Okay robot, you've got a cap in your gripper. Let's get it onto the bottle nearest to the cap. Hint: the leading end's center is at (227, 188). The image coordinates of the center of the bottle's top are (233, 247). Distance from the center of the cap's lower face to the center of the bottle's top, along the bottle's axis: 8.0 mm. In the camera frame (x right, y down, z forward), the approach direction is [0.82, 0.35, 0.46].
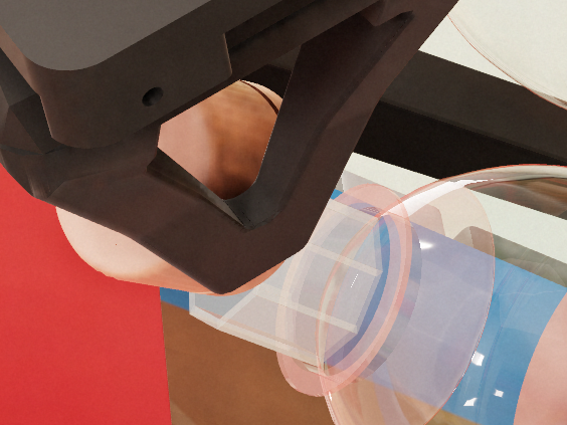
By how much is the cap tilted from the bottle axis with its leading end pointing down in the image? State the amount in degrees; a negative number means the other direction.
-7
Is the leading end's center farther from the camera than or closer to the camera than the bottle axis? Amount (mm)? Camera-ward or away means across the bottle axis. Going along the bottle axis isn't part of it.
Closer, 7.0 mm
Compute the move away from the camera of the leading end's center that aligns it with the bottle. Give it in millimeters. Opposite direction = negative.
+7.0
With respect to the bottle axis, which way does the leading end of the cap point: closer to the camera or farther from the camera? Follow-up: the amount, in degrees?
Farther, 22°
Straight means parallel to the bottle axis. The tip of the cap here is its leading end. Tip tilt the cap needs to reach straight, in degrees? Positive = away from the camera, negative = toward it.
-22°
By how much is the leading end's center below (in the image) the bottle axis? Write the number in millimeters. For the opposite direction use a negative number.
-7.3
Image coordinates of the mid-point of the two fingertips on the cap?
(196, 189)
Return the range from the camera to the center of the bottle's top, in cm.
41.9 cm
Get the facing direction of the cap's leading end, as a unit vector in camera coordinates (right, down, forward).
[0.63, 0.16, 0.76]
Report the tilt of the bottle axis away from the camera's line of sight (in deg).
62°
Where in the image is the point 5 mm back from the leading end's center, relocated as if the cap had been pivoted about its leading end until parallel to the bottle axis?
(197, 176)
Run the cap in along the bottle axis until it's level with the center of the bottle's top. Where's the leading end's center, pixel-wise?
(275, 207)
